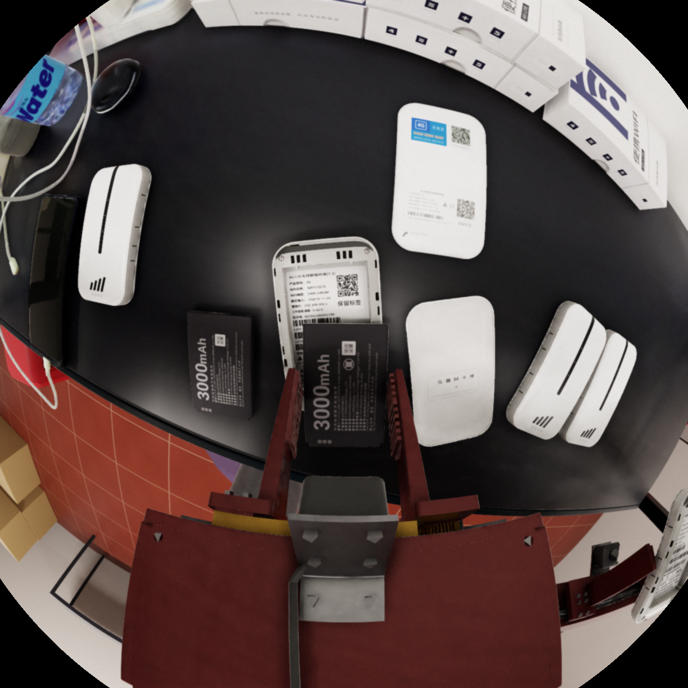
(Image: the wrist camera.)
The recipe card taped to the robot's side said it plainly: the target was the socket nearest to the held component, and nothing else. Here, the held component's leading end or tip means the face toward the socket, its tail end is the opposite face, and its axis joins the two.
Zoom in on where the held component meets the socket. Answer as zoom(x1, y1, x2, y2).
zoom(120, 250, 510, 640)
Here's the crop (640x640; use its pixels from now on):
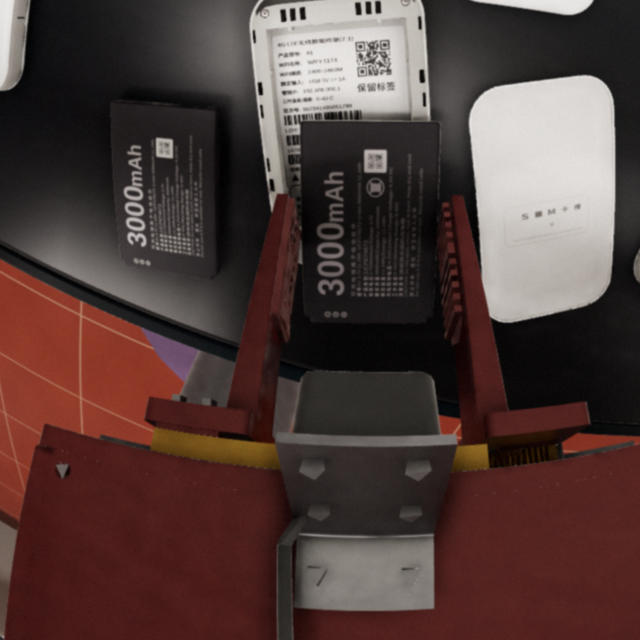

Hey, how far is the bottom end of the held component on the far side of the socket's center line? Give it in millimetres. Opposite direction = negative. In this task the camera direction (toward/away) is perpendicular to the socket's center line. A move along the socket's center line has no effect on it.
32

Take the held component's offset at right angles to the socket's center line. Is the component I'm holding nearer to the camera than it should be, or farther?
It's farther than it should be.

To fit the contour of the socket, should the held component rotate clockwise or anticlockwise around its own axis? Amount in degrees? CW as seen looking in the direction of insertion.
5° anticlockwise

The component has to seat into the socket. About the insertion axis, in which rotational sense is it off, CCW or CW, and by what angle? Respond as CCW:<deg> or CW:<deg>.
CW:5

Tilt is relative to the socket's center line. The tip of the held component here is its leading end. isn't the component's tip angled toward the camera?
no

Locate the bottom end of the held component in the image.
(369, 223)

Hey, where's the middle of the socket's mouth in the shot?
(344, 130)

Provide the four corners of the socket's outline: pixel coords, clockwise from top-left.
(264, 28), (407, 16), (418, 226), (288, 234)

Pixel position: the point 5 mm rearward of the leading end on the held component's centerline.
(369, 227)

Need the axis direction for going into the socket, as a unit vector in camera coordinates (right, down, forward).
[0.01, -0.25, 0.97]

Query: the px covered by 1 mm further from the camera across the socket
2.7

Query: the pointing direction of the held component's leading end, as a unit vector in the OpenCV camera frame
[0.00, -0.12, 0.99]

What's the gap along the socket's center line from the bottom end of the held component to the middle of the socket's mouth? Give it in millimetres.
Unclear from nearly end-on: roughly 0 to 10 mm. A look from the side would settle it.

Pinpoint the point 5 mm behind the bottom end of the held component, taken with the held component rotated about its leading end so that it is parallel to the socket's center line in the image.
(369, 229)

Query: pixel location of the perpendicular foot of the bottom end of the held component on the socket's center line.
(343, 134)

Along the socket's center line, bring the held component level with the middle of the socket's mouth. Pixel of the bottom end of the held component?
(369, 218)
